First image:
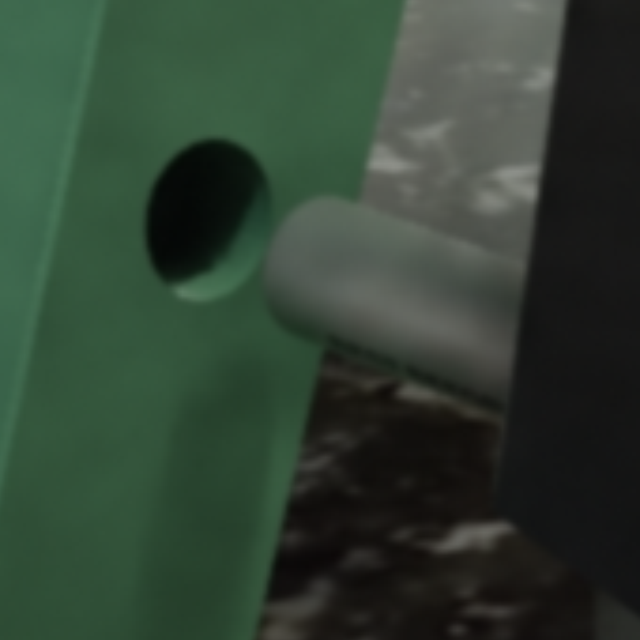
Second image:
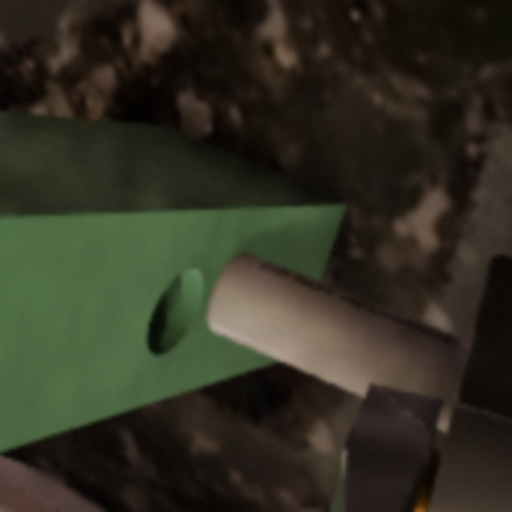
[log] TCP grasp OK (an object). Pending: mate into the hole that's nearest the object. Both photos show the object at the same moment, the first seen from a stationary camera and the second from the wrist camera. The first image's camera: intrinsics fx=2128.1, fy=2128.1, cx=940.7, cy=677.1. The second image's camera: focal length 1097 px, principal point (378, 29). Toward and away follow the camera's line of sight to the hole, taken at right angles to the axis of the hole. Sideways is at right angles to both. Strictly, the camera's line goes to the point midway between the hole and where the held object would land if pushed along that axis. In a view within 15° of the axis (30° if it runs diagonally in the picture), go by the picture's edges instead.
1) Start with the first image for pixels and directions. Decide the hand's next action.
Tilt the object's tail end 2.2 degrees toward the top of the picture and 2.5 degrees nearer to the camera, pivoting on its leading end. Shift the object 0.8 mm toward the top of the picture and 5.0 mm nearer to the camera. Then push it straight in.
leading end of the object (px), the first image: (309, 264)
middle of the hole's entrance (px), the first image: (210, 220)
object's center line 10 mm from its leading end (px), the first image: (416, 304)
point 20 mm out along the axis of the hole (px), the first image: (424, 288)
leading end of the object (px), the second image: (226, 290)
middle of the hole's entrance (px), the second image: (176, 312)
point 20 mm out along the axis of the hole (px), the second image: (310, 380)
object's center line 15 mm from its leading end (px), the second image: (332, 334)
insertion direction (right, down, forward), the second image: [-0.87, -0.30, 0.39]
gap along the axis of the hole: 5.0 mm
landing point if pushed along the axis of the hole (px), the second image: (193, 274)
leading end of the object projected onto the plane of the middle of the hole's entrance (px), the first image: (258, 248)
